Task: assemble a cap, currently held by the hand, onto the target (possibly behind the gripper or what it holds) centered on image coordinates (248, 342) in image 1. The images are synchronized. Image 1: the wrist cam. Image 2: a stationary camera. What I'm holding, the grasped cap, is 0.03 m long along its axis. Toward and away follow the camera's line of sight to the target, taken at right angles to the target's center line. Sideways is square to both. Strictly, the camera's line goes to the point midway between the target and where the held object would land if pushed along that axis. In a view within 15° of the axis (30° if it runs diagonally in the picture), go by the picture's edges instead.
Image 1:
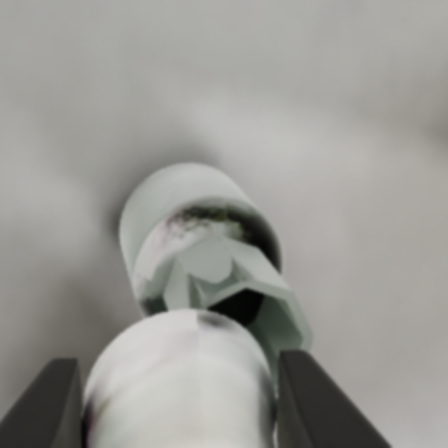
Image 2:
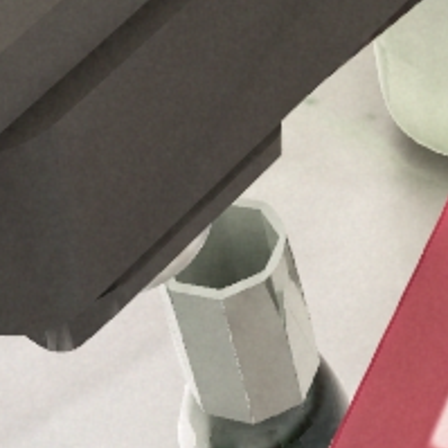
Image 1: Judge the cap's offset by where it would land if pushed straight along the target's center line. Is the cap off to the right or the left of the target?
It's off to the left.
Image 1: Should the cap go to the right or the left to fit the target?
It should go to the right.
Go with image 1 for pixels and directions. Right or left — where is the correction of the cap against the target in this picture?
Right
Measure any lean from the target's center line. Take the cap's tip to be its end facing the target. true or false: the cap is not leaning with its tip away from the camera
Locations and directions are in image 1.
true
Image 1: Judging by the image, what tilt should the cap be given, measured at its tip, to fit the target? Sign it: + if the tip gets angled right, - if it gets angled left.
-7°
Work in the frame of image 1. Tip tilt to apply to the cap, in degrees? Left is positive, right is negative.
+7°
